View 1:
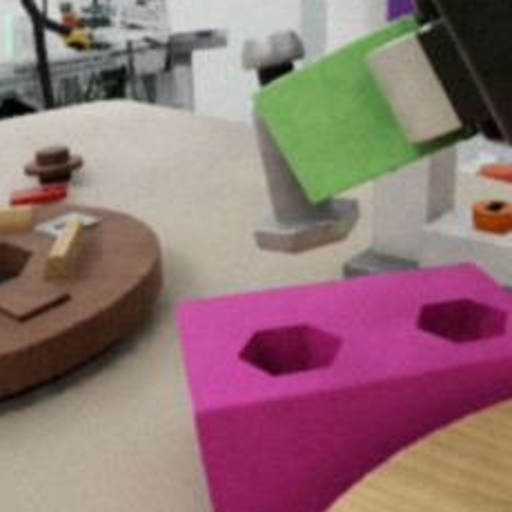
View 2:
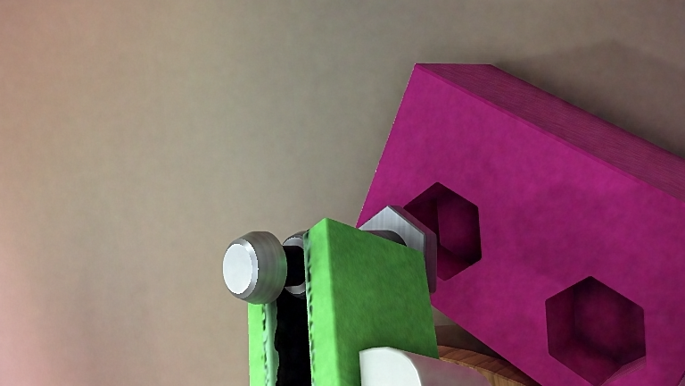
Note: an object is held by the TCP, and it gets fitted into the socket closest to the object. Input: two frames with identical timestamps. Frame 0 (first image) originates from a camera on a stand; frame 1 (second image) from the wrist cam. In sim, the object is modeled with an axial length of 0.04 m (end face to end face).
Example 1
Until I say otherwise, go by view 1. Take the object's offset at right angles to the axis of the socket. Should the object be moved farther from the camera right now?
No
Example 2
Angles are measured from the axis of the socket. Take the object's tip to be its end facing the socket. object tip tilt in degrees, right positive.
11
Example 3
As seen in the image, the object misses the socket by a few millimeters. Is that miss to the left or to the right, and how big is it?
To the right, 5.2 mm
